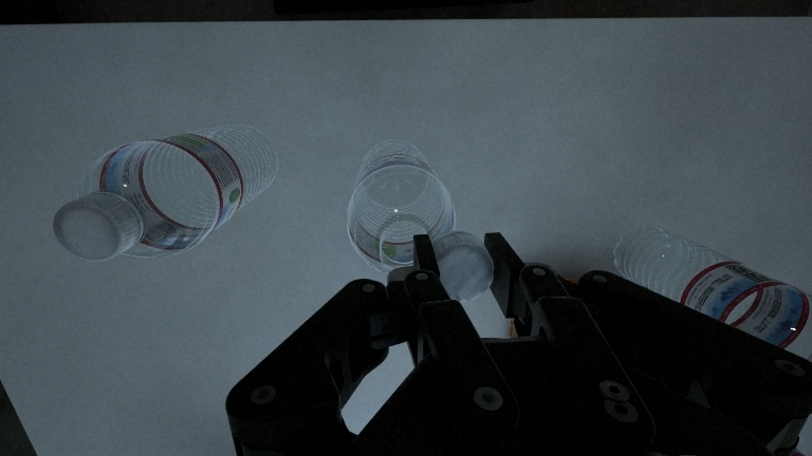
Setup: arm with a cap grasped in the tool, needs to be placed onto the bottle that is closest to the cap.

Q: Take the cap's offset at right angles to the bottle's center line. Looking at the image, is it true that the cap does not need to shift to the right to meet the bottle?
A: Yes

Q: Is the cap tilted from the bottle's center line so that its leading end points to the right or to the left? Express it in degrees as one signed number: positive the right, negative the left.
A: 0.4

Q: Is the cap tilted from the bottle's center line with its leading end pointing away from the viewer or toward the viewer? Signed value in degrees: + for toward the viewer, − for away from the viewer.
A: 0.8

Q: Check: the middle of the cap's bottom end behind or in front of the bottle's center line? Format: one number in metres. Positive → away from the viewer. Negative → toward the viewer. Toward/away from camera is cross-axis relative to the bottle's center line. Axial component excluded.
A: 0.008
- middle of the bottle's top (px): [404, 243]
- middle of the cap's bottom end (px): [456, 259]
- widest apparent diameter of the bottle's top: 60 px
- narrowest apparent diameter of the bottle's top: 55 px
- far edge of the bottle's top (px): [412, 268]
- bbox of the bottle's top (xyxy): [374, 215, 434, 270]
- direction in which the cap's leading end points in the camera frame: [-0.05, -0.35, 0.93]
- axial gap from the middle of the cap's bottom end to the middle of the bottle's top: 0.018 m
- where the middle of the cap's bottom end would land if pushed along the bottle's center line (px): [449, 244]
